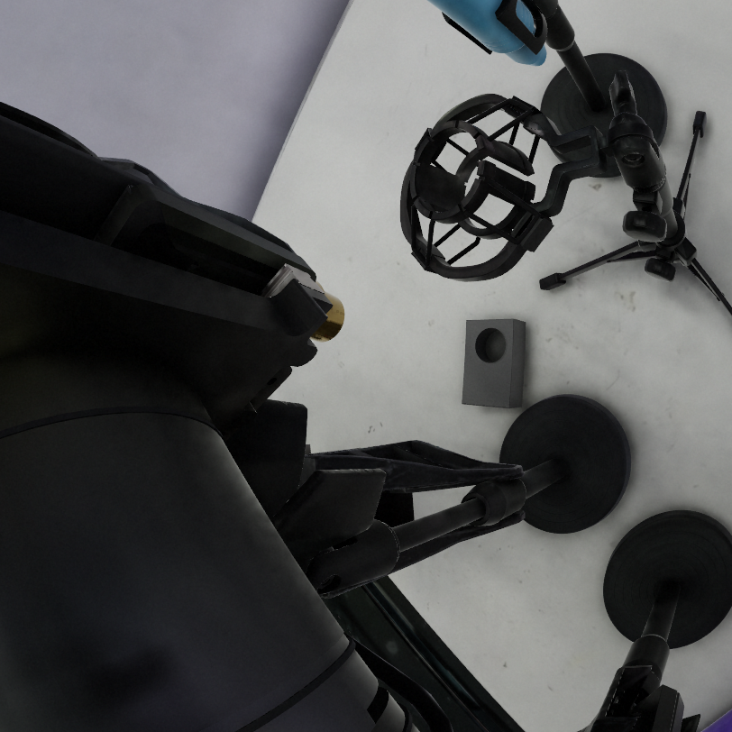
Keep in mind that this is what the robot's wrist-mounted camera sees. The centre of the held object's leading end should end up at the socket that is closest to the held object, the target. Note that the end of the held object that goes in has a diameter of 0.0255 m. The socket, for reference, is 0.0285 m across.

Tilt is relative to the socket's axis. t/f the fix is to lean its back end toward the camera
false
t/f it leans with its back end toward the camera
true
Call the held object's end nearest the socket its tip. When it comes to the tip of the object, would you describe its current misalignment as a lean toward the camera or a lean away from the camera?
Away
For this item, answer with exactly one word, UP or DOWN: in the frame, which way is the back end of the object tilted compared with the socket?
UP
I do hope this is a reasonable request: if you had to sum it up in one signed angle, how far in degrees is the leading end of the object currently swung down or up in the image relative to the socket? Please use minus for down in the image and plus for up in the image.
-9°
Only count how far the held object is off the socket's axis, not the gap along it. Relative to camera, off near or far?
Far
